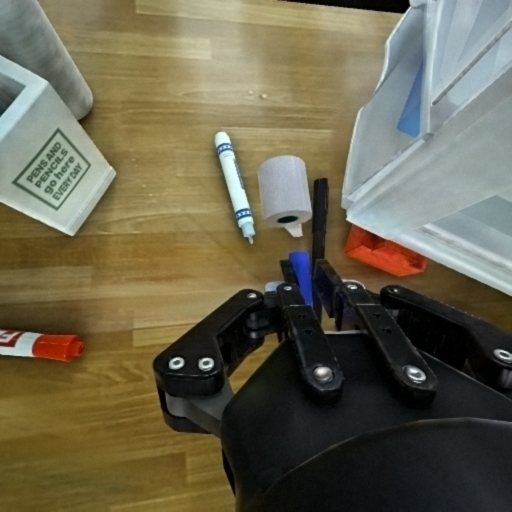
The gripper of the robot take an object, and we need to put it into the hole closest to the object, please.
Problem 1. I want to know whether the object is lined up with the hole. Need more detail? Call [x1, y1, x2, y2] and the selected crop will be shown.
[220, 160, 370, 310]
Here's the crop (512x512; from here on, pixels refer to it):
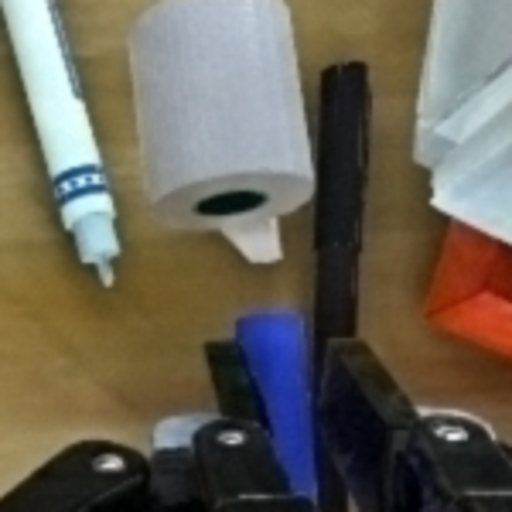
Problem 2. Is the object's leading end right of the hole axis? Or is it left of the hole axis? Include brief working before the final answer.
Leading end at (267, 319), hole at (230, 203)
Gap along the axis ≈ 27.5 mm
Pushed straight in, it lands at (250, 190)
Its miss has a component of 21.0 px right
Scale that way ≈ 4.77 px/mm
Offset = 21.0 / 4.77 = 4.4 mm
Answer: Right
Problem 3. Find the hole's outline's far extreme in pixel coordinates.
(232, 214)
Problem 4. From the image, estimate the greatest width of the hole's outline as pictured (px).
69 px
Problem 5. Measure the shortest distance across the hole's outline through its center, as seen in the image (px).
22 px
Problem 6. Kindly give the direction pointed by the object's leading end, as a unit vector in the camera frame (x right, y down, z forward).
[-0.04, -0.98, 0.20]
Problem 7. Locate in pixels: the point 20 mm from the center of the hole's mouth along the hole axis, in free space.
(242, 293)
